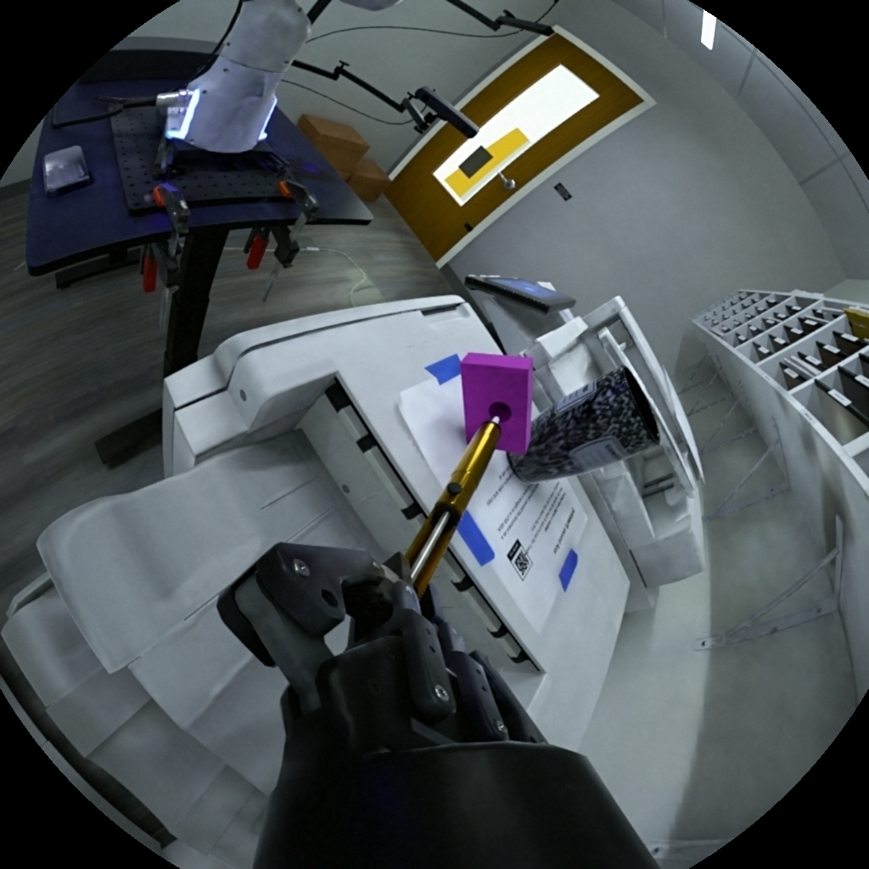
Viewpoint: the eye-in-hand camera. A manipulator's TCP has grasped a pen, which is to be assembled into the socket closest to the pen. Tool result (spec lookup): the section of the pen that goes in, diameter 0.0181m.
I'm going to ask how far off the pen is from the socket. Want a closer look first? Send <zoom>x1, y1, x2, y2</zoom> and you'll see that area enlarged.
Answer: <zoom>440, 380, 540, 480</zoom>
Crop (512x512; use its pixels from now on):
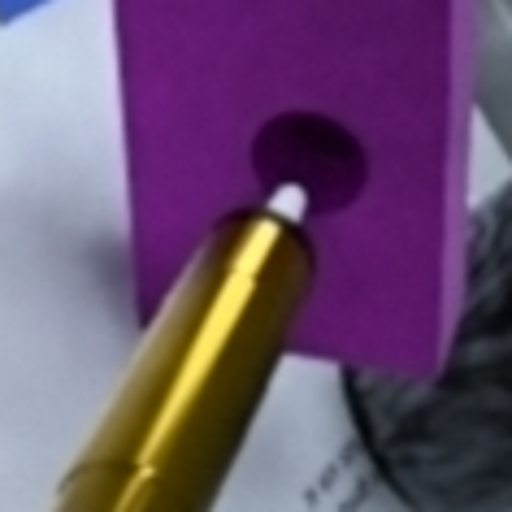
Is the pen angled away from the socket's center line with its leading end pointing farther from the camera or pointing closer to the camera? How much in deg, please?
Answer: Farther, 6°
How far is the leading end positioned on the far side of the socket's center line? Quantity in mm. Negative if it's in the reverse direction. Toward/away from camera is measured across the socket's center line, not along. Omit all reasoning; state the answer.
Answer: 0.1
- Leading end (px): (291, 198)
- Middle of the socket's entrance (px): (308, 164)
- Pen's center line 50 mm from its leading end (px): (211, 354)
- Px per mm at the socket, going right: 5.7
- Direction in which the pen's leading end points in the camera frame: [0.38, -0.49, 0.78]
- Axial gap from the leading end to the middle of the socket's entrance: 11.3 mm
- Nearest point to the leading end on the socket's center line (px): (291, 198)
